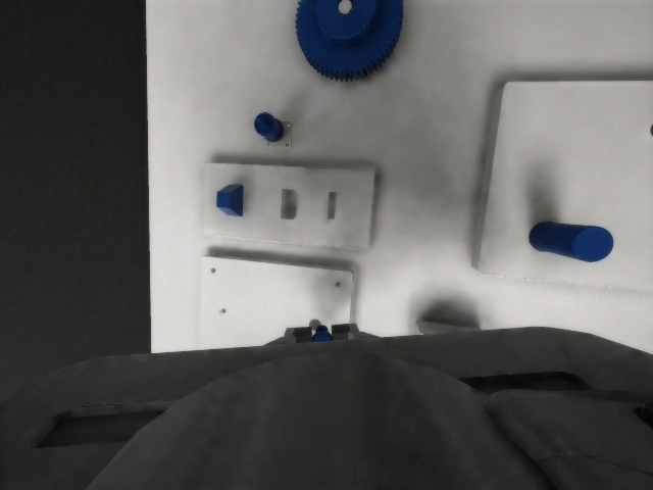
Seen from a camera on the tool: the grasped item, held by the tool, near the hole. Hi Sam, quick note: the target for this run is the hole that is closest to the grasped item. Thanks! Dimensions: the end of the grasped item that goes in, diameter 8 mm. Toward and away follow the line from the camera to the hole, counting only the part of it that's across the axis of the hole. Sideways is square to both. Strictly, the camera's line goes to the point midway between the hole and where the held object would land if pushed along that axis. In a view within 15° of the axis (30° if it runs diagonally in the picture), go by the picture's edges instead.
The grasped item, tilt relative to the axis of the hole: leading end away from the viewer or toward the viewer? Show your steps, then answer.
Leading end at (321, 330)
20 mm back along its center line: (322, 340)
If it were straight, that would be at (315, 344)
The difference has a component of 6.8 px toward the viewer
At about 1.59 px/mm, that's 6.8 / 1.59 = 4.3 mm
Its rear end leans asin(4.3 / 20) = 12° that way, so its leading end points away from the viewer
Final answer: away

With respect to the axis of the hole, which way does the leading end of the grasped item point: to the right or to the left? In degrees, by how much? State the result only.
7 degrees left

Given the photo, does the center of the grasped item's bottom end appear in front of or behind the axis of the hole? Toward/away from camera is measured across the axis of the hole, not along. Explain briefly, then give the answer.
Leading end at (321, 330), hole at (314, 324)
Gap along the axis ≈ 9.1 mm
Pushed straight in, it lands at (324, 325)
Its miss has a component of 4.4 px toward the viewer
Scale that way ≈ 1.37 px/mm
Offset = 4.4 / 1.37 = 3.2 mm
Final answer: in front

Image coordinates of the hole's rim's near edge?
(317, 319)

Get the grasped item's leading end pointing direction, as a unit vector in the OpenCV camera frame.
[-0.03, 0.01, 1.00]
